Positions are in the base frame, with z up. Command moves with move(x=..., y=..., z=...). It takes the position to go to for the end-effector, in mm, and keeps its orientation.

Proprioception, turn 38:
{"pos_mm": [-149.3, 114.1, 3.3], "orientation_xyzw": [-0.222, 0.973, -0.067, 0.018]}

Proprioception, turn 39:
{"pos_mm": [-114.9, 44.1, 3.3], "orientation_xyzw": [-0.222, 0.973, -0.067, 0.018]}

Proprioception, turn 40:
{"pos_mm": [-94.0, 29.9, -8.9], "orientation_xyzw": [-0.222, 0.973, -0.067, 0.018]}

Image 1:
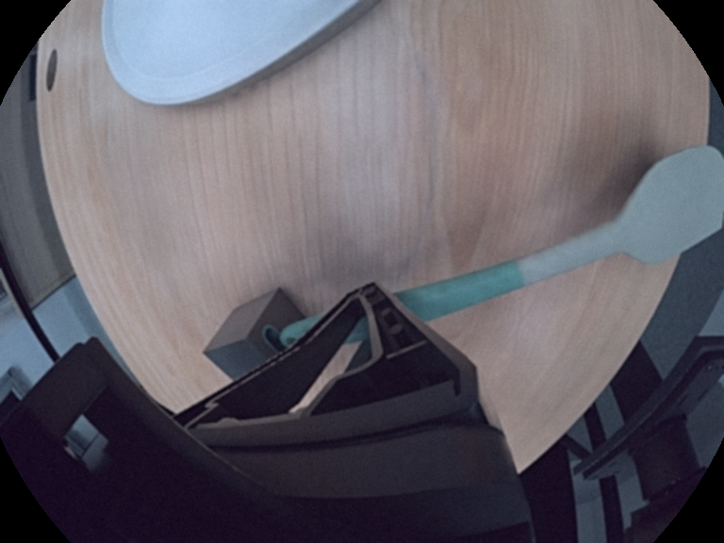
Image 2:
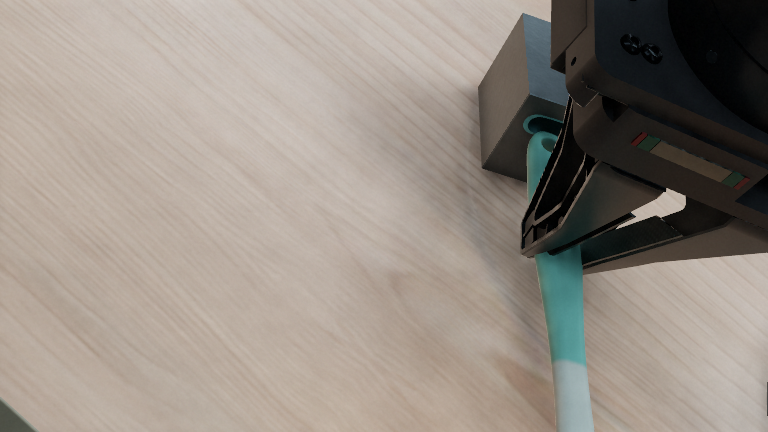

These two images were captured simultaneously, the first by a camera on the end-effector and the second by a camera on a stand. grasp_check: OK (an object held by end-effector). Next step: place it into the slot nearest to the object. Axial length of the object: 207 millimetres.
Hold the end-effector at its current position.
move(x=-94.0, y=29.9, z=-8.9)
